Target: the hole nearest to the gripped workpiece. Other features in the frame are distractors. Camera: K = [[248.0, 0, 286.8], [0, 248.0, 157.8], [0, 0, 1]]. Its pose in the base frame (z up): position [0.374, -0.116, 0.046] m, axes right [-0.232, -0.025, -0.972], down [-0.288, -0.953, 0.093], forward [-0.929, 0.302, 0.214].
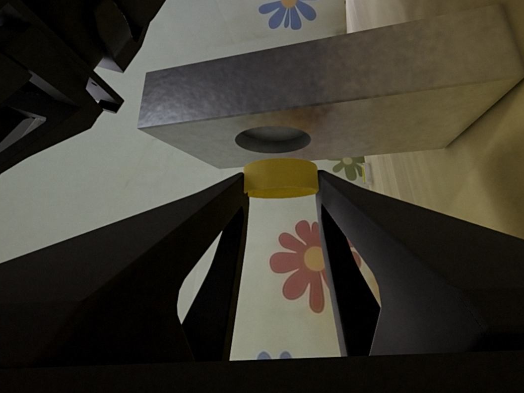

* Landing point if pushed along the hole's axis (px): (279, 143)

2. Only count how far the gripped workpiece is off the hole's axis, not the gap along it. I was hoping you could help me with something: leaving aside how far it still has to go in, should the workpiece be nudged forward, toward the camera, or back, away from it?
forward

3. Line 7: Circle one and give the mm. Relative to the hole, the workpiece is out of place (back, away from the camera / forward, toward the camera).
Back, away from the camera, 1.8 mm

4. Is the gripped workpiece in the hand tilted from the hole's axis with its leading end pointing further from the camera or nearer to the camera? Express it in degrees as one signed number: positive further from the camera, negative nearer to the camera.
0
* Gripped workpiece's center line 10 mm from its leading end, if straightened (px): (280, 192)
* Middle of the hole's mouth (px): (273, 141)

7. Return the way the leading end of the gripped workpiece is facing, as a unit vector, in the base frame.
[0.02, 1.00, 0.01]

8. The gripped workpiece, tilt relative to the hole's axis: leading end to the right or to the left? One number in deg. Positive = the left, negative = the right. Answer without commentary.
1
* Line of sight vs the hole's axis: 69°
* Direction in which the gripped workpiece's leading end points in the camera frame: [-0.04, -0.96, 0.29]
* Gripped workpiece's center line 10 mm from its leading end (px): (281, 192)

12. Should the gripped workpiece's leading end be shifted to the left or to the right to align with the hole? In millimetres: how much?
Left, 2.6 mm
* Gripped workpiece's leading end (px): (280, 167)
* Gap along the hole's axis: 10.3 mm

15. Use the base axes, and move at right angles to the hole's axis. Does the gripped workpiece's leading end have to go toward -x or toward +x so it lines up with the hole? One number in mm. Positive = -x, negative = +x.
-2.5
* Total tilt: 1°
